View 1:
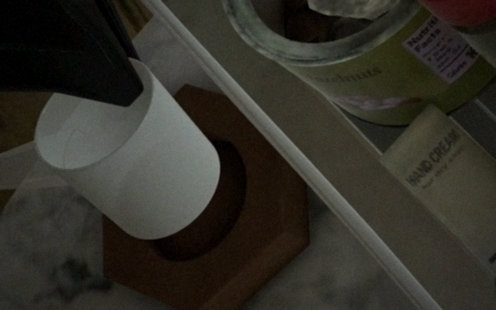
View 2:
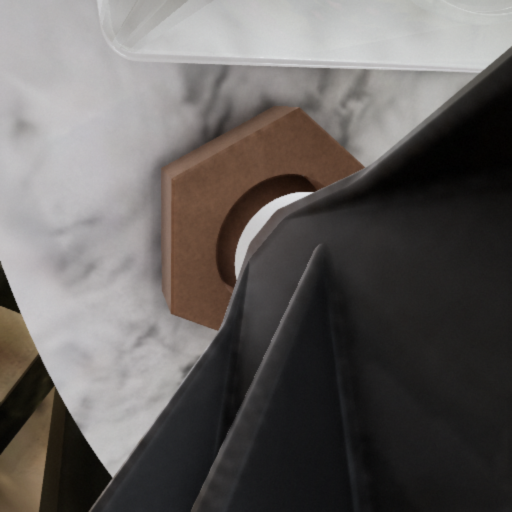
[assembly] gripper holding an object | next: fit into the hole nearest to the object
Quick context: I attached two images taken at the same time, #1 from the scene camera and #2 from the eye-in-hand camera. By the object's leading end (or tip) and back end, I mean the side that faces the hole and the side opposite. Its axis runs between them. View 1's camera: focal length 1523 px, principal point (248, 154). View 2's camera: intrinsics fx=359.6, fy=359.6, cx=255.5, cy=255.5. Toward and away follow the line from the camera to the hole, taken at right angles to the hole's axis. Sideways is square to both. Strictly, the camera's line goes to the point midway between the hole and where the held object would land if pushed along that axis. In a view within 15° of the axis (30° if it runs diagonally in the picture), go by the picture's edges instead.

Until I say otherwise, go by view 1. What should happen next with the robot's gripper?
Swing the object's back end 13° toward the bottom of the picture and 6° to the near side, pivoting on its leading end. Then guide it straight in.
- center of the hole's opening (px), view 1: (188, 195)
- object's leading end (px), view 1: (168, 187)
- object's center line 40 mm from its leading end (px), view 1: (106, 126)
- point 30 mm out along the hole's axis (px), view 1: (139, 170)
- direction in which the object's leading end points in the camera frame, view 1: [0.49, 0.53, 0.70]
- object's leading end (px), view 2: (299, 259)
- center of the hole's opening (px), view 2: (282, 244)
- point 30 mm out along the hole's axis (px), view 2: (331, 281)
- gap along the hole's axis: 11.5 mm
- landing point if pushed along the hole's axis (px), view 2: (283, 246)
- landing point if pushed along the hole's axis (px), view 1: (187, 197)

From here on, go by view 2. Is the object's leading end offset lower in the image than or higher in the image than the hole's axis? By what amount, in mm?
lower, 0.5 mm
